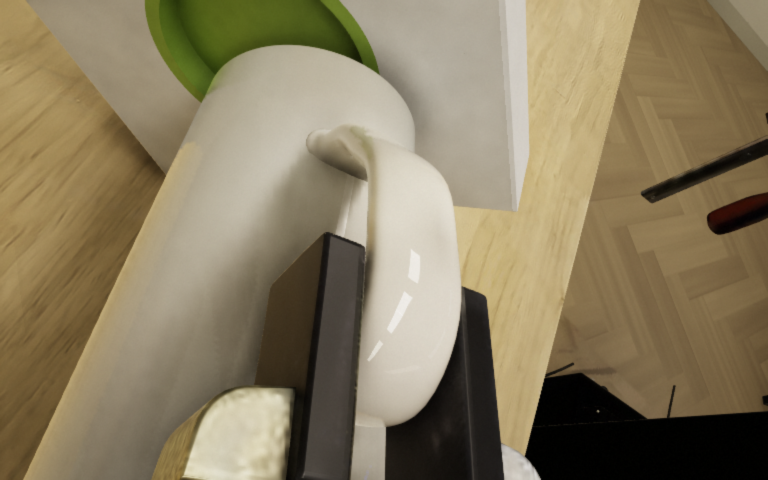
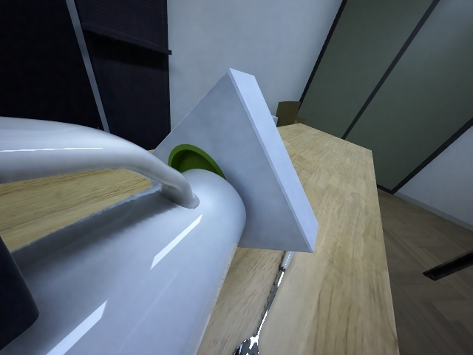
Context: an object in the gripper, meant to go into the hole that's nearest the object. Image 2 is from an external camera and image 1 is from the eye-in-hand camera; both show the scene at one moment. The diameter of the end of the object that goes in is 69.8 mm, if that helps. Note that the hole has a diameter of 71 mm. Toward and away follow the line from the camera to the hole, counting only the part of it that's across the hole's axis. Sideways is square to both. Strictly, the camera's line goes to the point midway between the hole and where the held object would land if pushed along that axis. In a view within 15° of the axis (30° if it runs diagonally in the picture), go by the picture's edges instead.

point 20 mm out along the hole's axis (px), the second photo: [177, 197]
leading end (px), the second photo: [208, 205]
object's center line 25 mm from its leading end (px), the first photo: [299, 183]
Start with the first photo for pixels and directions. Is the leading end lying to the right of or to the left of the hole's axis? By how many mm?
23.3 mm right
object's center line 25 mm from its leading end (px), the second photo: [188, 226]
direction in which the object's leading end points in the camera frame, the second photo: [0.38, -0.42, 0.82]
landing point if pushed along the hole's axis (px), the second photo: [214, 200]
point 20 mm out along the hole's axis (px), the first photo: [237, 105]
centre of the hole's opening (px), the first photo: [263, 62]
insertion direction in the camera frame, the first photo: [0.28, -0.81, 0.51]
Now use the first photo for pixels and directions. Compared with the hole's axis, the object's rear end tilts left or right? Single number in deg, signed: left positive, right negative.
-10
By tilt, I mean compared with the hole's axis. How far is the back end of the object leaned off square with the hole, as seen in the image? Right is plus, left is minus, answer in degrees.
10°
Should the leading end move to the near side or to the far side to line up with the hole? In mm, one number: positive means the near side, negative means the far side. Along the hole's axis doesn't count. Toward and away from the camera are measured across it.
2.8
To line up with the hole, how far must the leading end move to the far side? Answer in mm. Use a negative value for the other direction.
-2.8
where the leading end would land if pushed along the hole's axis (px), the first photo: [322, 105]
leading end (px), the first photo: [313, 122]
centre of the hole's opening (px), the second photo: [195, 187]
